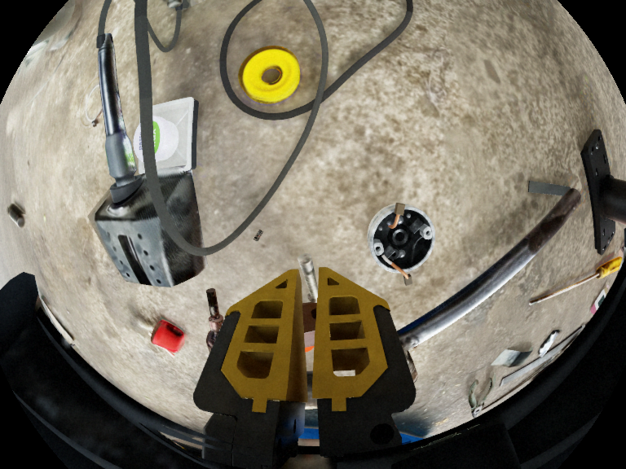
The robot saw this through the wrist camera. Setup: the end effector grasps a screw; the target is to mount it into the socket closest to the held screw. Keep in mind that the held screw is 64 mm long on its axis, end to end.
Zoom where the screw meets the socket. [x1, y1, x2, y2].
[280, 220, 380, 320]
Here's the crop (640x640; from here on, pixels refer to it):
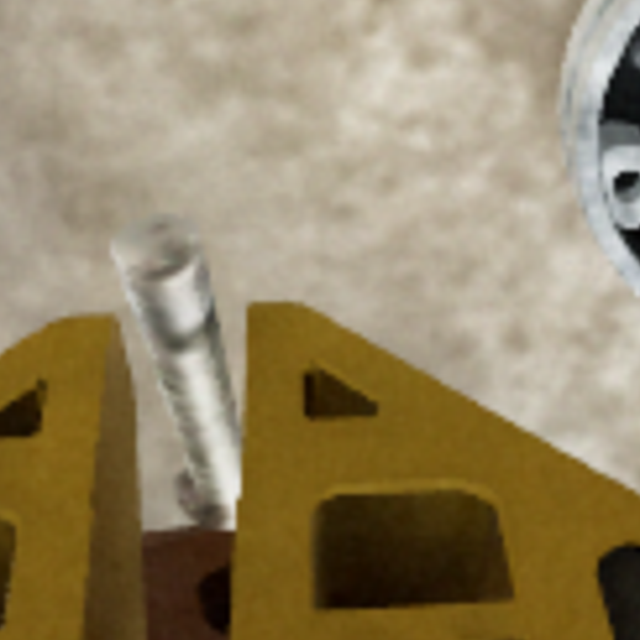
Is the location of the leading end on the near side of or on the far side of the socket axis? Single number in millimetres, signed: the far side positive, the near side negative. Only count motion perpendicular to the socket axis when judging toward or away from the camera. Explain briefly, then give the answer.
Leading end at (226, 494), socket at (251, 597)
Gap along the axis ≈ 29.6 mm
Pushed straight in, it lands at (256, 613)
Its miss has a component of 16.2 px to the near side
Scale that way ≈ 7.77 px/mm
Offset = 16.2 / 7.77 = 2.1 mm
So: -2.1
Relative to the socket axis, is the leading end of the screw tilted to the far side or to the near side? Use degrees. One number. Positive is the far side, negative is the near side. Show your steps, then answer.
If it were straight, the screw would be seen about 29° from end-on
It's seen about 14° from end-on
Its rear end leans 29 - 14 = 15° to the near side, so its leading end points to the far side
So: 15
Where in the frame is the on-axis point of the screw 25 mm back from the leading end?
(207, 426)
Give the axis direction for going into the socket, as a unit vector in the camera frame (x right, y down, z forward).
[0.12, 0.68, 0.72]
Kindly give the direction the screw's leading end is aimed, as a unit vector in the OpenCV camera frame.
[0.07, 0.48, 0.88]
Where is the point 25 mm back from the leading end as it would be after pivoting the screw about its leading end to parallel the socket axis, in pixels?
(192, 356)
